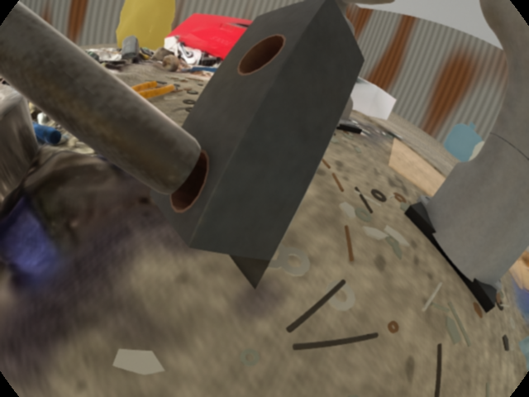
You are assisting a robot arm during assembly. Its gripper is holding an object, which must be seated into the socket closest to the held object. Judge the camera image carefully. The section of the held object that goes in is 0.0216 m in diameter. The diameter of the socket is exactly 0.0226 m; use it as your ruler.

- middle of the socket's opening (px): (187, 179)
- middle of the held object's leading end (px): (182, 169)
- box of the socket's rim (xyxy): [171, 151, 206, 209]
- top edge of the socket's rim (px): (200, 151)
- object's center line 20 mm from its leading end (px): (135, 135)
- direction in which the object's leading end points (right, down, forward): [0.62, 0.48, 0.62]
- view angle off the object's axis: 73.4°
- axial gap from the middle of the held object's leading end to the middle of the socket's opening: 5 mm
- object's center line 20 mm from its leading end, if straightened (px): (130, 145)
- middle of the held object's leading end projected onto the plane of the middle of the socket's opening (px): (193, 174)

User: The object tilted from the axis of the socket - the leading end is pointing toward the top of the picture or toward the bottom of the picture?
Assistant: down

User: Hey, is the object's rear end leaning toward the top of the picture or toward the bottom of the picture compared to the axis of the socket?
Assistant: up

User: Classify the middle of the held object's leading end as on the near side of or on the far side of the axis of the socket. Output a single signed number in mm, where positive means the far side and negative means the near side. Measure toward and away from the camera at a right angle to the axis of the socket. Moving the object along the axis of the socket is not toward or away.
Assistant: -3

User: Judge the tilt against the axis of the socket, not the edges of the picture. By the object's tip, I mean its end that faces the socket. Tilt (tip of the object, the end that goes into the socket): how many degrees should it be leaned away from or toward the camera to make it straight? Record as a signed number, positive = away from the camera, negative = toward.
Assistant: 8.0°
